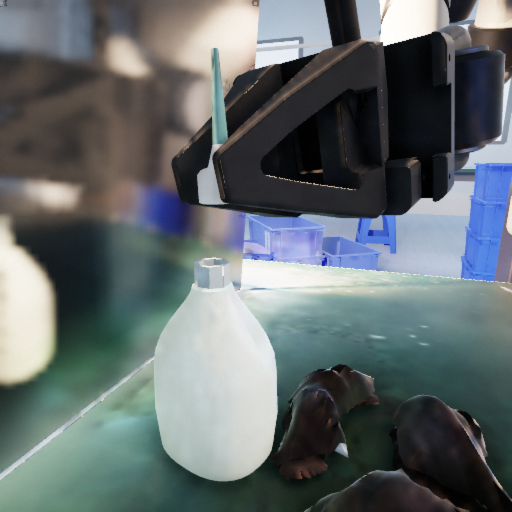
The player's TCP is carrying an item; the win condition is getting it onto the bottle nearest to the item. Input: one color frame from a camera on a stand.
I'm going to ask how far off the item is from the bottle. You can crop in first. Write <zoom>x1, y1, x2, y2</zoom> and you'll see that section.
<zoom>120, 40, 360, 280</zoom>
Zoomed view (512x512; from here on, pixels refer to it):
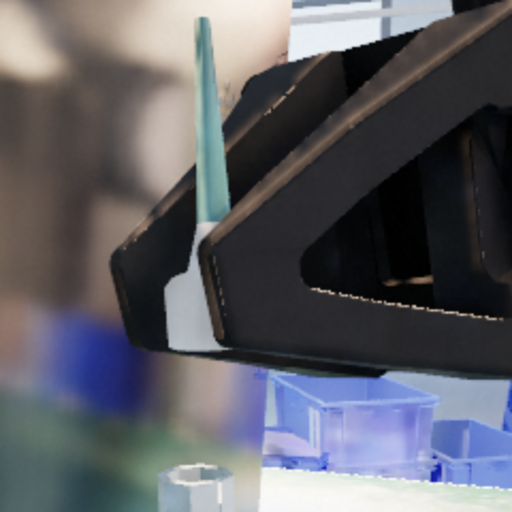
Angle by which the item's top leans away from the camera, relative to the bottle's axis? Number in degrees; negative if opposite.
+3
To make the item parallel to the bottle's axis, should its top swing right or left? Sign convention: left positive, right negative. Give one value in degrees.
-2
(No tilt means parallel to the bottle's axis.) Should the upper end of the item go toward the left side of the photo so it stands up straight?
No
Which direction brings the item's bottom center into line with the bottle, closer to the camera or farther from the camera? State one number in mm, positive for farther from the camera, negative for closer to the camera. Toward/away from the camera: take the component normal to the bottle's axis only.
+1.1
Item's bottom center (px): (221,346)
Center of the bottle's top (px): (195,474)
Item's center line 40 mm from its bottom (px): (205,69)
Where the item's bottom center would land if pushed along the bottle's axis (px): (224,475)
